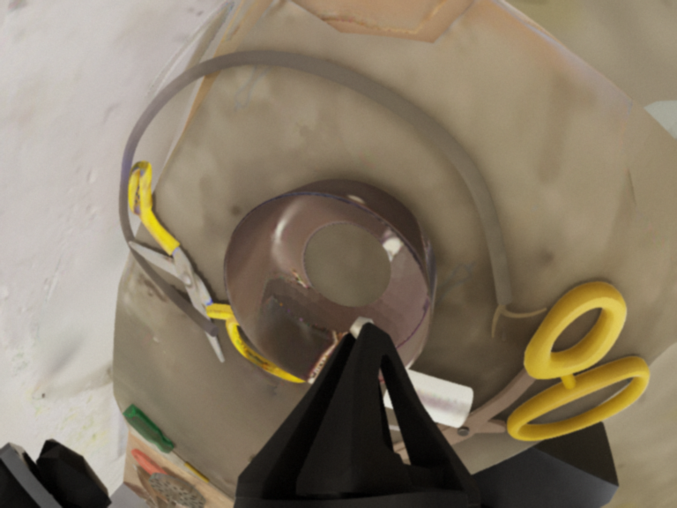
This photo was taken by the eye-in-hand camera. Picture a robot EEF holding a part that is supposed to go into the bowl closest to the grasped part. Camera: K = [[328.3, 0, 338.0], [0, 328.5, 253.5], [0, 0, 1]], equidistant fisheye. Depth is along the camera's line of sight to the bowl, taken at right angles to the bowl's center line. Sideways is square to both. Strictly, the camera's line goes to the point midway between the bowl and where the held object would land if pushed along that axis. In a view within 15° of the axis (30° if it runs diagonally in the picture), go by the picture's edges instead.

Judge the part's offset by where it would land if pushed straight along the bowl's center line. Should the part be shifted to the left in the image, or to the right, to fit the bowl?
It should be shifted to the left.

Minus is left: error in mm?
23 mm

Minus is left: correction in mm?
-23 mm
